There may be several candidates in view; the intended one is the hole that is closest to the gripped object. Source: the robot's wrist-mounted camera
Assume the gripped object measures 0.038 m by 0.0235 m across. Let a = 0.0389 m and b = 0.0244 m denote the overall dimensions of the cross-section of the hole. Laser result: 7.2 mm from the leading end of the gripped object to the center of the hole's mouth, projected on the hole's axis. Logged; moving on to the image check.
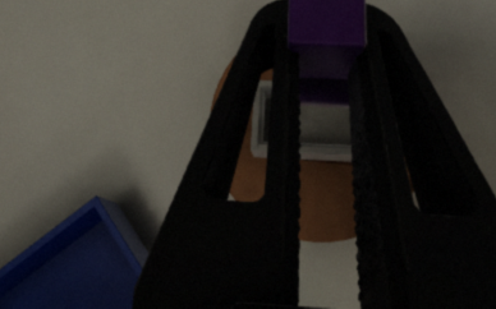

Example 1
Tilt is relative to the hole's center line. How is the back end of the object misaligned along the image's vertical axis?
Tilted up

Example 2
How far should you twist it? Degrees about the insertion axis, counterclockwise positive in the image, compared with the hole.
-4

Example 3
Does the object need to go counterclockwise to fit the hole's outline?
No

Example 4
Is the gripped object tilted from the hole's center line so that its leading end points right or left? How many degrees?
Left, 6°

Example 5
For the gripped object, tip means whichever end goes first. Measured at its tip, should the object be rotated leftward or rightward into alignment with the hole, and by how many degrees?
Rightward, 6°

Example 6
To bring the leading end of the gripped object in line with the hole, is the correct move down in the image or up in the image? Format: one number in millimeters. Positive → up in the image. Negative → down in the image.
-0.6

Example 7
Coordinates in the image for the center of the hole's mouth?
[316, 126]

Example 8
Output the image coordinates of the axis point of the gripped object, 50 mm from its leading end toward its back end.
[315, 91]

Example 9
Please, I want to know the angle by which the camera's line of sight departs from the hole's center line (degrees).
5°

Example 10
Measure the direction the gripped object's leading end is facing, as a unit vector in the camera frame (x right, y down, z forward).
[0.04, 0.38, 0.92]

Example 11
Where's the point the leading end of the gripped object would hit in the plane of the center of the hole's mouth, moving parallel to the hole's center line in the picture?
[311, 124]
